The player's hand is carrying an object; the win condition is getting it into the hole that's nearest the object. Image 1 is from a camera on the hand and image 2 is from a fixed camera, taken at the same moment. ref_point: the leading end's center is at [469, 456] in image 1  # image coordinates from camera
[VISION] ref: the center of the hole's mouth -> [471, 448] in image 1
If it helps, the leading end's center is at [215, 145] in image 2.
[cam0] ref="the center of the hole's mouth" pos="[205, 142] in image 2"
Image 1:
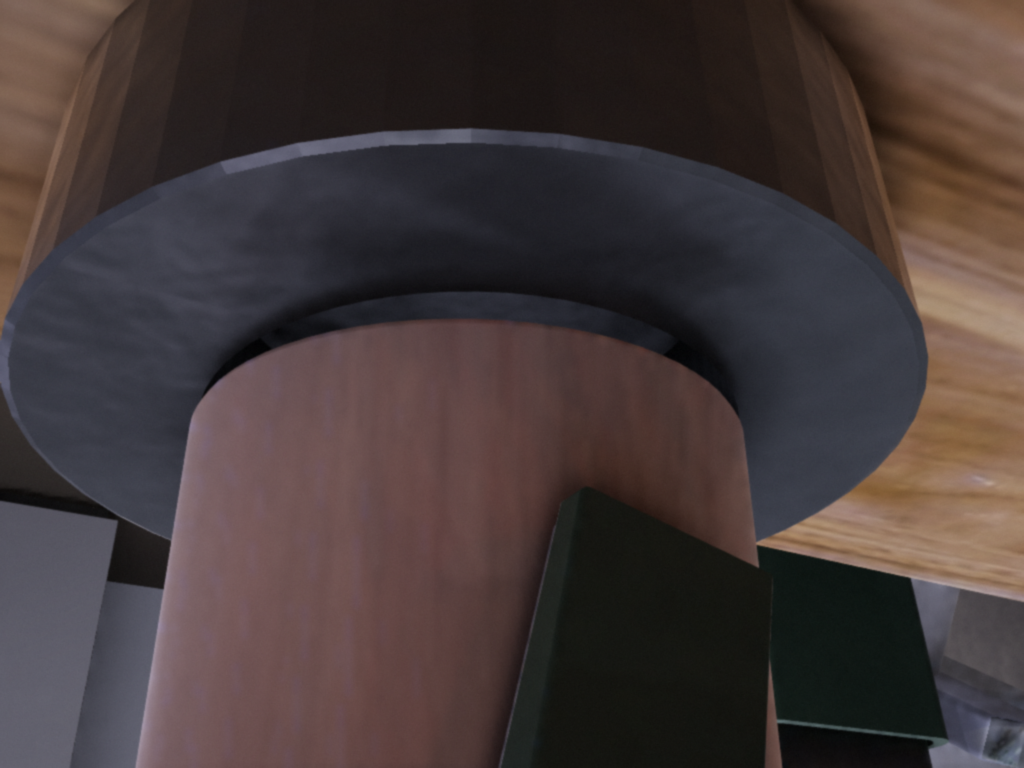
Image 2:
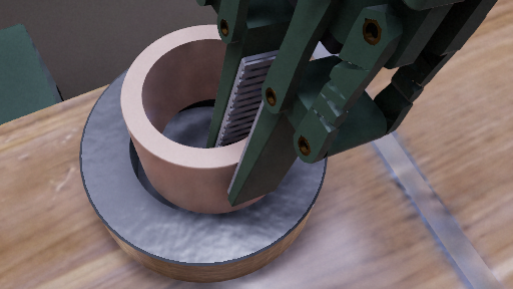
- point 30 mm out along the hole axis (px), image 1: [470, 638]
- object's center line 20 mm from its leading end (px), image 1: [466, 589]
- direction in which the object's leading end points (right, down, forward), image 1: [0.00, -0.89, 0.46]
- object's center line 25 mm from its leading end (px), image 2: [212, 120]
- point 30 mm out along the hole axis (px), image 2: [203, 114]
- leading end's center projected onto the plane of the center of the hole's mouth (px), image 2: [215, 149]
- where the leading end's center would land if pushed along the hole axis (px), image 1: [469, 426]

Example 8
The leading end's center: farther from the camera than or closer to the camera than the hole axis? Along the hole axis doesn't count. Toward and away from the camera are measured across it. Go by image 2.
closer

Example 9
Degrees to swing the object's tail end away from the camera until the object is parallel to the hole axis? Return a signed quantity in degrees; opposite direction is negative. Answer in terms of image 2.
-3

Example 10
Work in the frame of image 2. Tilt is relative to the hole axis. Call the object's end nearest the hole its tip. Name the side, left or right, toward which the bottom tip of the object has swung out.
right
